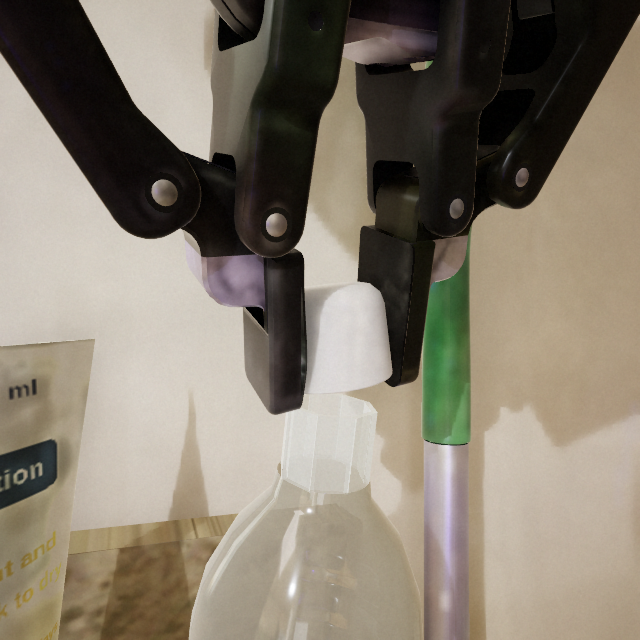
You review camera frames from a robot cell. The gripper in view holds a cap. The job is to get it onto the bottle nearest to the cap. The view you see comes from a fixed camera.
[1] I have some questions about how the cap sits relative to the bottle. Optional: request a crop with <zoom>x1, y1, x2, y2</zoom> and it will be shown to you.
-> <zoom>210, 250, 410, 450</zoom>
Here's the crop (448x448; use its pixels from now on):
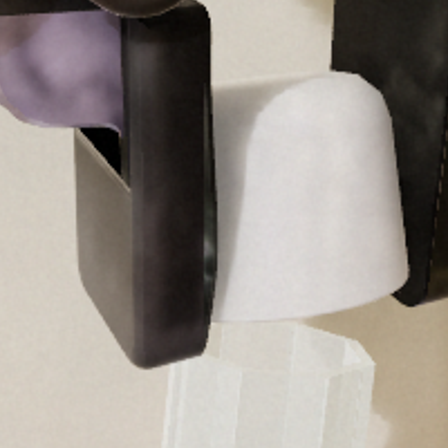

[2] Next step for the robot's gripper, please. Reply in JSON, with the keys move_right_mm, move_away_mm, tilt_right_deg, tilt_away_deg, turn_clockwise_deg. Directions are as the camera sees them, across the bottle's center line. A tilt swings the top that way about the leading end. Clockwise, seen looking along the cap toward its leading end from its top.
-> {"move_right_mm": -0.1, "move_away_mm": -0.7, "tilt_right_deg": 12, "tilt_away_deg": 3, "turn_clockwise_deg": 0}

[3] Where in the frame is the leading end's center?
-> (279, 286)

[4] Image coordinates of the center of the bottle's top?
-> (272, 344)

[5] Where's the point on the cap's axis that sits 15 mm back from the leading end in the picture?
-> (265, 154)

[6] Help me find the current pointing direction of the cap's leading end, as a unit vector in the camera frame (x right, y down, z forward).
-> [0.11, 0.99, 0.12]

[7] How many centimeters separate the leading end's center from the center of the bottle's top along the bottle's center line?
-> 0.65 cm

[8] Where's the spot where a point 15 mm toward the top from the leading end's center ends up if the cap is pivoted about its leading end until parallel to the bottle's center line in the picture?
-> (294, 154)

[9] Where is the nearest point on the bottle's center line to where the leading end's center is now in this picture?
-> (278, 287)

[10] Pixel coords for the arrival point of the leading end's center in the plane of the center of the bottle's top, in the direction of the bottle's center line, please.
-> (273, 343)
